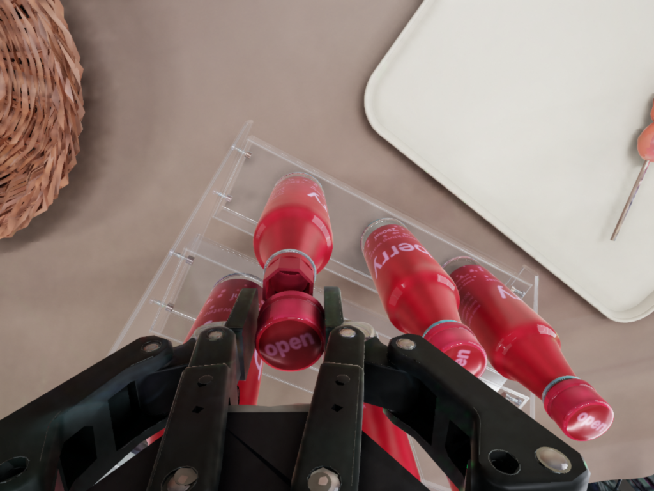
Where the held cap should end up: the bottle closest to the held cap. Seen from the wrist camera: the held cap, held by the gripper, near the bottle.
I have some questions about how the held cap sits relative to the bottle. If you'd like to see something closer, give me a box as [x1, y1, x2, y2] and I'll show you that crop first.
[240, 250, 360, 370]
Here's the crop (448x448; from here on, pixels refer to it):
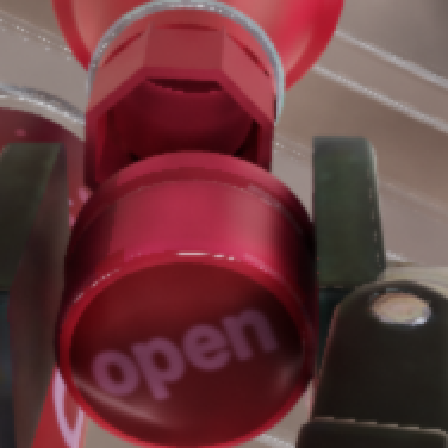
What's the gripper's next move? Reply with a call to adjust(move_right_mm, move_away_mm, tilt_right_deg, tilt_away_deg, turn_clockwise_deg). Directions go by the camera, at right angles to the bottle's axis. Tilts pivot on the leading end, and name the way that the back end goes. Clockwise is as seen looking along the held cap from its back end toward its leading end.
adjust(-3.1, -8.9, 0, -4, 0)
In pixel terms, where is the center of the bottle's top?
(178, 153)
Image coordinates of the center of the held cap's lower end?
(194, 259)
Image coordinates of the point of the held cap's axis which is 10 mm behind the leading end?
(190, 313)
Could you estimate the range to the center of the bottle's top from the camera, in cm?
16.6 cm
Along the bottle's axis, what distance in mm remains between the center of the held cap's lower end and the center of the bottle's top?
9.0 mm
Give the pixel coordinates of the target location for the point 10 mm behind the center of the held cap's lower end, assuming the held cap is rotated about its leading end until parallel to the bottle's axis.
(190, 307)
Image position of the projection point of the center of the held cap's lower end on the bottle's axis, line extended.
(174, 189)
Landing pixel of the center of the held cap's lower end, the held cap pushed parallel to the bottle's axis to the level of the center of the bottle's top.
(197, 220)
